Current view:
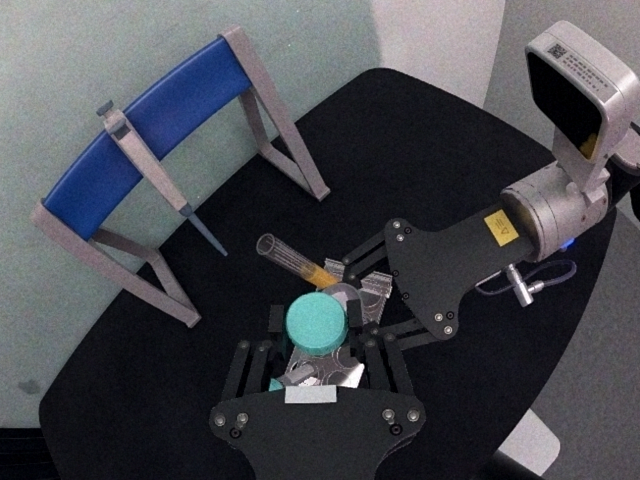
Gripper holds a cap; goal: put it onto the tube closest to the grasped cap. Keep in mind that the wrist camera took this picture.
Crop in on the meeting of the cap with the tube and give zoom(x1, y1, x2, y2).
zoom(240, 240, 380, 380)
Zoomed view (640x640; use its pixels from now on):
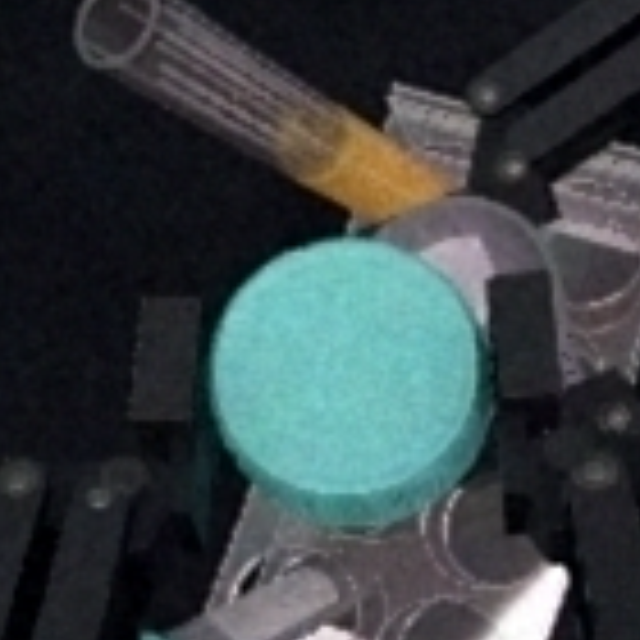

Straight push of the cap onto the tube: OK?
No. Swing the cap's rear end 6.2° left and 6.4° down in the image, pivoting on its lower end. Shift the cap 12.0 mm right and 13.3 mm up in the image. Then guide it straight on.

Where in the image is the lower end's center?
(355, 394)

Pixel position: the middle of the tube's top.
(454, 297)

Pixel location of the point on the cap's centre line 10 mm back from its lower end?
(348, 374)

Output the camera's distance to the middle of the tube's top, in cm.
17.6 cm

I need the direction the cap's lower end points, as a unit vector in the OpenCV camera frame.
[0.08, 0.52, 0.85]

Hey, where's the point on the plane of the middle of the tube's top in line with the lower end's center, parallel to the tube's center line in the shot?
(364, 400)

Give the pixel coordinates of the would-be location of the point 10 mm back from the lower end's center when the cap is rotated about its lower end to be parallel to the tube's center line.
(338, 383)

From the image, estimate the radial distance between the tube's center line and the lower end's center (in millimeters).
17.9 mm
